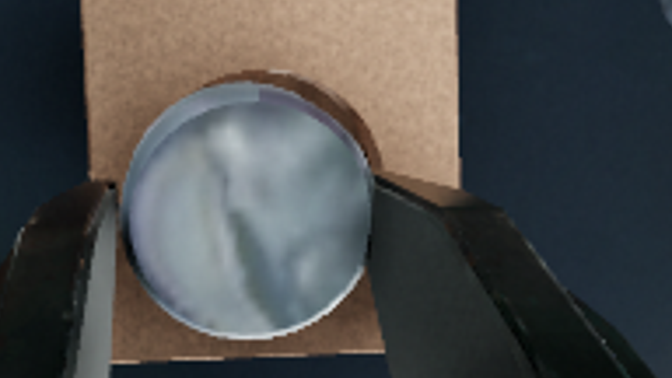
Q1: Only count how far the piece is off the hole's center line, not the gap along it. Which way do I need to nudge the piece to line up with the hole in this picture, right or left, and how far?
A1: Right, 4.3 mm
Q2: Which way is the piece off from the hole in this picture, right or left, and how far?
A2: Left, 4.3 mm
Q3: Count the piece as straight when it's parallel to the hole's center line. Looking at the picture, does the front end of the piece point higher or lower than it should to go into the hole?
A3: higher
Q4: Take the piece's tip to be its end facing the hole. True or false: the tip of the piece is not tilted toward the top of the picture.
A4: False
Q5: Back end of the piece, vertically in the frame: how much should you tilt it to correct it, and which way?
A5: 7°, up
